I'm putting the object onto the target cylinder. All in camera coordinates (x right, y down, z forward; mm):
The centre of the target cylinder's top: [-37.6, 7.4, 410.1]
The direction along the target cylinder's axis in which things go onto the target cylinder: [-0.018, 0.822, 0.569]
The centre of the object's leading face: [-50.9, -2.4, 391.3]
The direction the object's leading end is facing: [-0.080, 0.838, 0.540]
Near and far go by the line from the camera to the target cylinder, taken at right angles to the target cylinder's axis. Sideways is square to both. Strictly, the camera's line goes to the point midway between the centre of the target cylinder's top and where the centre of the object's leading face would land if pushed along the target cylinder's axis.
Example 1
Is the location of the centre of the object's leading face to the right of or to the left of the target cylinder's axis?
Left

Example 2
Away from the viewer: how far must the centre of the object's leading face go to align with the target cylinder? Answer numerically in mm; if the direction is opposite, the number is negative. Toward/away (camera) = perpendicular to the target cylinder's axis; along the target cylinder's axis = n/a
+8.1

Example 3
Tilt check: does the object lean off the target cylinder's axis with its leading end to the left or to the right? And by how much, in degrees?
4° left

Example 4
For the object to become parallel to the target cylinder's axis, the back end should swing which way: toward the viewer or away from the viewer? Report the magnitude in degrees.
1° toward
